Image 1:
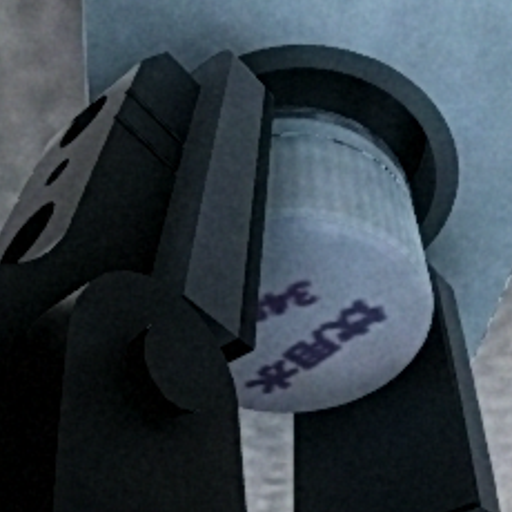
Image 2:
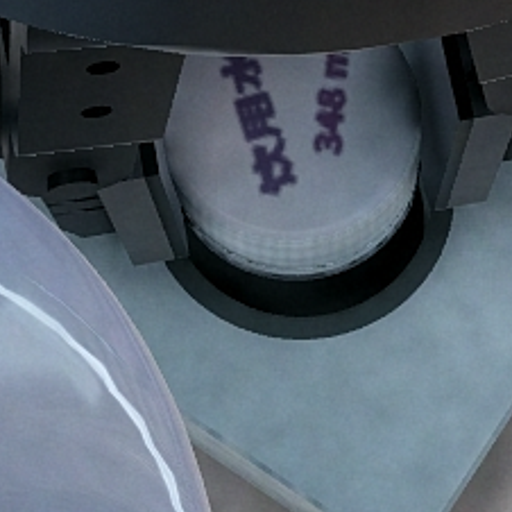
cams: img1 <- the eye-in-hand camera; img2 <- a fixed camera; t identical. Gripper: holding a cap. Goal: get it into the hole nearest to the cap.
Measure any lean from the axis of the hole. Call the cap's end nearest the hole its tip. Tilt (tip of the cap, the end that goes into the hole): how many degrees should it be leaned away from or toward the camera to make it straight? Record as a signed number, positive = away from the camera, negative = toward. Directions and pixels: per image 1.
-2°

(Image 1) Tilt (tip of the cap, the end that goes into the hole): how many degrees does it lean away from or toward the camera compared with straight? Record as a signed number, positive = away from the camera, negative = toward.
2°

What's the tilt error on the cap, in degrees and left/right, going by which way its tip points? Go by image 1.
5° left

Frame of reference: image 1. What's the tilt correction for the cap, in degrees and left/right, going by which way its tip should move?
5° right

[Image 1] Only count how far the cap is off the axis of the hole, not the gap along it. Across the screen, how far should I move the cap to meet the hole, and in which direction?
2 mm to the right

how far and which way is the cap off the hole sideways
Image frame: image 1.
2 mm left

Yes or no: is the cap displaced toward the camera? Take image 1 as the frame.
No

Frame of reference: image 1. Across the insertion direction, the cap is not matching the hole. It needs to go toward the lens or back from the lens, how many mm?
Toward the lens, 2 mm.
